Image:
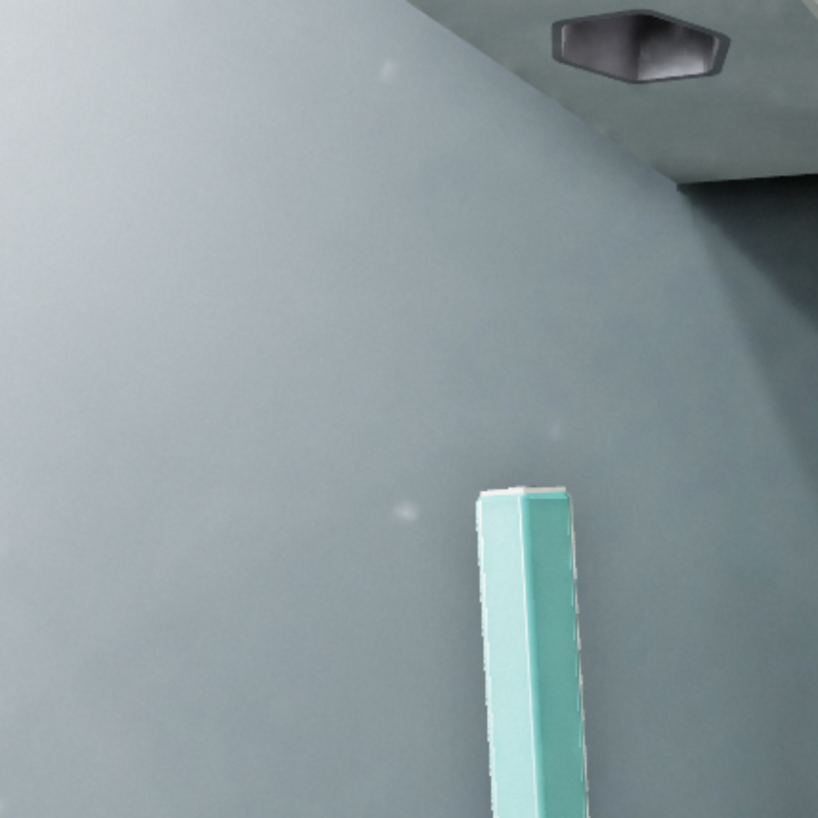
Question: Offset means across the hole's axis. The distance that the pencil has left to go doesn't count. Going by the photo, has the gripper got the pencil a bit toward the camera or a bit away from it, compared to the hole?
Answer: A bit toward the camera, 2 mm.
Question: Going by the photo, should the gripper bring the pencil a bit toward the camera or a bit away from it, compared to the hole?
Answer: A bit away from the camera, 2 mm.
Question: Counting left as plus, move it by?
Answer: -6 mm
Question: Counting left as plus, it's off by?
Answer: 6 mm
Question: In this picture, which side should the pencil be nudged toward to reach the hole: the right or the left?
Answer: It should be nudged toward the right.
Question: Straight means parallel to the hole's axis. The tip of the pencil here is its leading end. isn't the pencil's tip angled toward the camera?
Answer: yes
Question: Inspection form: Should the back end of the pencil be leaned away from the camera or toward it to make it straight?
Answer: The back end should be leaned 2° toward the camera.
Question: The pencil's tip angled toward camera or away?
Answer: toward
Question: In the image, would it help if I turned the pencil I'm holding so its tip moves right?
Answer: Yes
